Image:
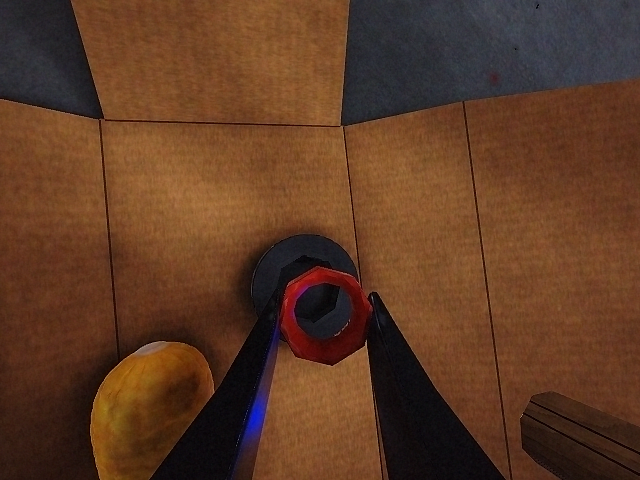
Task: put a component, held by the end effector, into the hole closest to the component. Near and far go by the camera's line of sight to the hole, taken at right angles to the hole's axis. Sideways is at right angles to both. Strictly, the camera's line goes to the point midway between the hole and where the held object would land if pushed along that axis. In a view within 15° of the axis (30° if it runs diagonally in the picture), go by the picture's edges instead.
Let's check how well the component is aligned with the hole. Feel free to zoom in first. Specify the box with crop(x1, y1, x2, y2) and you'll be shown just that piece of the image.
crop(240, 210, 390, 360)
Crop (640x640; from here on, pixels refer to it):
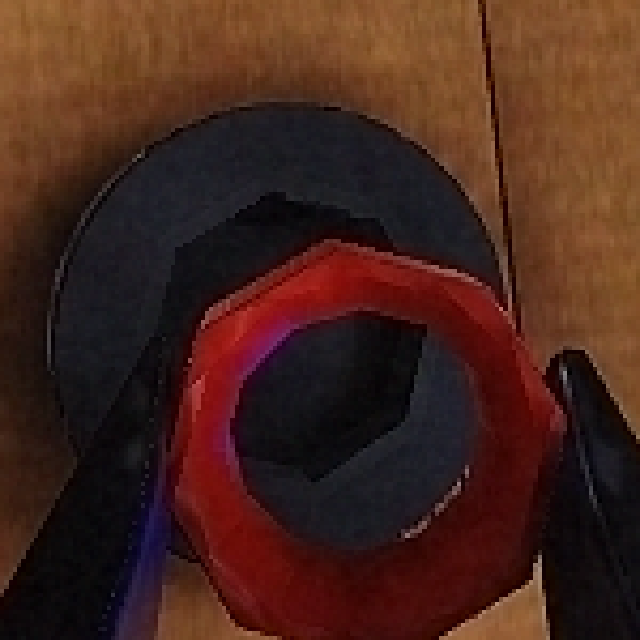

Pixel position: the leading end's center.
(353, 417)

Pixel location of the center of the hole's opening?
(294, 336)

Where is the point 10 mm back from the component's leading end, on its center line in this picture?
(360, 442)

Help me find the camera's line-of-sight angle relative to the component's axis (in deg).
12°

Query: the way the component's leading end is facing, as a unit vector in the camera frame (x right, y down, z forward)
[-0.06, 0.04, 1.00]

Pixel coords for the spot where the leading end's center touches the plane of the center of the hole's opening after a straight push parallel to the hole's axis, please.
(279, 371)

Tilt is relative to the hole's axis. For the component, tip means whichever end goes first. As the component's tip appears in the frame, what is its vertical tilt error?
Tip tilted up

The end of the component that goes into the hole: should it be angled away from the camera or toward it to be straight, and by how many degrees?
Toward the camera, 11°

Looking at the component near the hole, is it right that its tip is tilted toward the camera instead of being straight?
No
